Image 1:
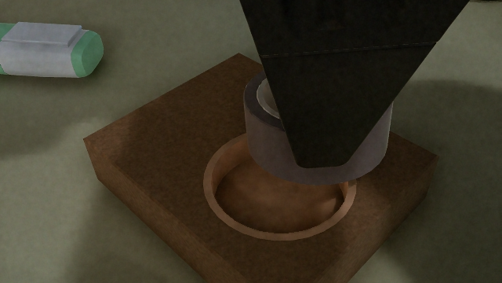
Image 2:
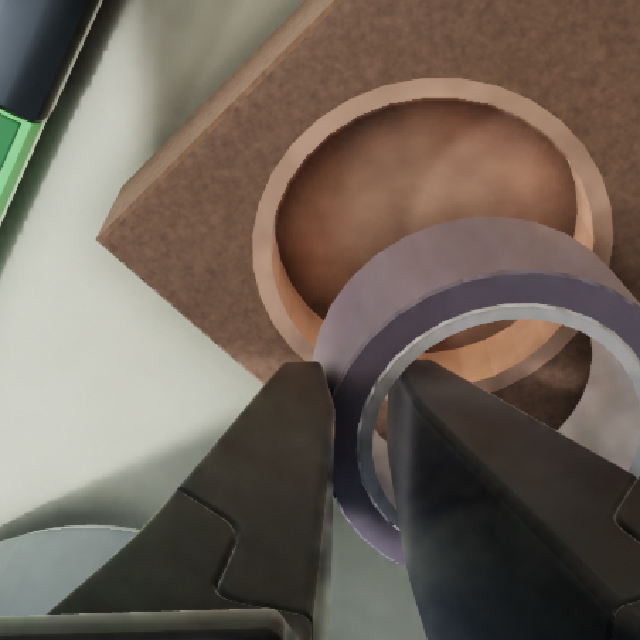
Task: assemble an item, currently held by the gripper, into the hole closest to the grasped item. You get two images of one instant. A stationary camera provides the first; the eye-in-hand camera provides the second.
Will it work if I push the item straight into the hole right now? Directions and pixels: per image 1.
No. Swing the item's tail end 3° to the right and 5° nearer to the camera, pivoting on its leading end. Shift the item 9.3 mm to the left and 5.8 mm nearer to the camera. Then slide it straight in.
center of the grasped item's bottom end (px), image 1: (316, 139)
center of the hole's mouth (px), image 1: (279, 177)
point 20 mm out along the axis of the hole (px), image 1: (280, 120)
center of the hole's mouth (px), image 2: (429, 253)
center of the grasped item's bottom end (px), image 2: (473, 368)
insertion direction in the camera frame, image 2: [0.07, -0.45, 0.89]
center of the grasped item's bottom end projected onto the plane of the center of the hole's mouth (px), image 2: (464, 328)
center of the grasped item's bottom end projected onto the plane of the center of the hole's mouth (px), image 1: (313, 164)
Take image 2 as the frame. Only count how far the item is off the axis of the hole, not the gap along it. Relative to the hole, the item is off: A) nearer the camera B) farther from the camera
B
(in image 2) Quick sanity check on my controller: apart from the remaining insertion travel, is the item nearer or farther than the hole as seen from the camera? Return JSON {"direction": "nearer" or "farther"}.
{"direction": "farther"}
